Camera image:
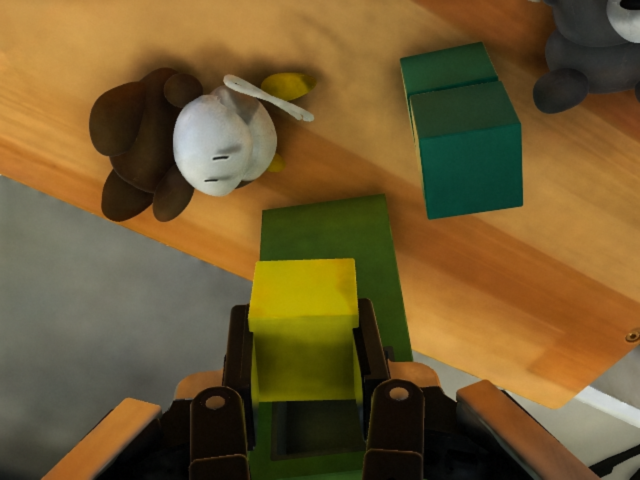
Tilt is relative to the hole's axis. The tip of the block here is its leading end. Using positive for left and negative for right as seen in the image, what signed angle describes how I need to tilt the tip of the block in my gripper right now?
-8°
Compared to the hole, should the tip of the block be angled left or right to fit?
Right.
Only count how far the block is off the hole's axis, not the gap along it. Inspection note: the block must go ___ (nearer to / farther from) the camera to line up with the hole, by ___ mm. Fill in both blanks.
Nearer to, 9.8 mm
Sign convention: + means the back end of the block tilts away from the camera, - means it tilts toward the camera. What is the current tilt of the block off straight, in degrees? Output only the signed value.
+7
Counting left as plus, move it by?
-5.6 mm
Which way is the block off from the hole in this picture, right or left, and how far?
Left, 5.6 mm
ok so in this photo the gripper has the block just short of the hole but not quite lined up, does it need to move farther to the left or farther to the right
farther to the right
